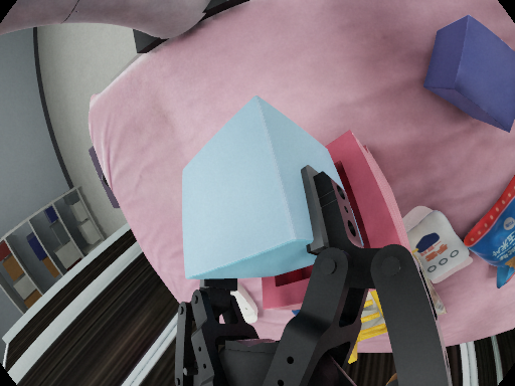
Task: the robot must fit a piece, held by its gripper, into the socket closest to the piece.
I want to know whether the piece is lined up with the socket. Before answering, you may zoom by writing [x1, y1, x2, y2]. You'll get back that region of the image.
[180, 70, 480, 370]
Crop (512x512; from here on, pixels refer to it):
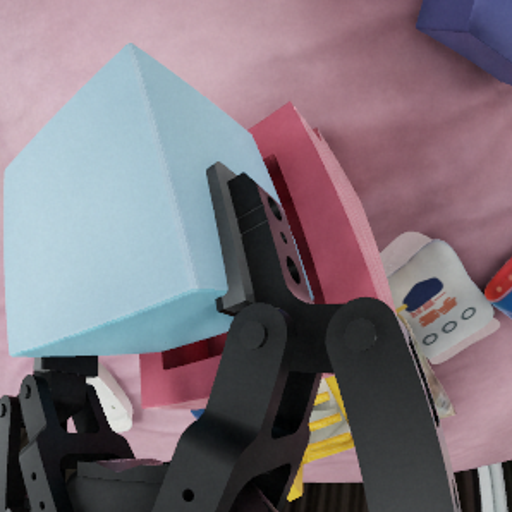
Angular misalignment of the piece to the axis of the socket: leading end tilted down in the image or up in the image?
up
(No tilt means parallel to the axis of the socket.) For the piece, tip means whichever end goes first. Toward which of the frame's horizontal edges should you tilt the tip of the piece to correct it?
Toward the bottom edge
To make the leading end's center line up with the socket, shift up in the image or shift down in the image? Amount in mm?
3.1 mm down
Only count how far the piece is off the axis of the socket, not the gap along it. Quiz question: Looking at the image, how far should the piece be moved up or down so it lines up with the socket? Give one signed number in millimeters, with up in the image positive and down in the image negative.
-3.1 mm
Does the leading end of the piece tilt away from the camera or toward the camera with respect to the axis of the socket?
away
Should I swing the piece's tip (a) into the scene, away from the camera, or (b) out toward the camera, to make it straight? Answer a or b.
b
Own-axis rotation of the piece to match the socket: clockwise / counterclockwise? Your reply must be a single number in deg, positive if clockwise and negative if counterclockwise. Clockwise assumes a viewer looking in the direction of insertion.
-1
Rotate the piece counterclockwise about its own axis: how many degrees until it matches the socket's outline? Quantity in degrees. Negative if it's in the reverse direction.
1
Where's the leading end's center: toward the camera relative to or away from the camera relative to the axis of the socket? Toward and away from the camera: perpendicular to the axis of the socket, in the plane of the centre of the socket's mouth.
away
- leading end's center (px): (207, 247)
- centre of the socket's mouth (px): (221, 263)
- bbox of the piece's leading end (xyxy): [132, 134, 315, 352]
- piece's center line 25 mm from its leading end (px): (168, 236)
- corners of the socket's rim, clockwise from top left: (151, 229), (274, 152), (329, 316), (163, 370)
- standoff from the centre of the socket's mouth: 7.4 mm
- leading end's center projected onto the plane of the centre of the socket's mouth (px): (217, 253)
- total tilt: 11°
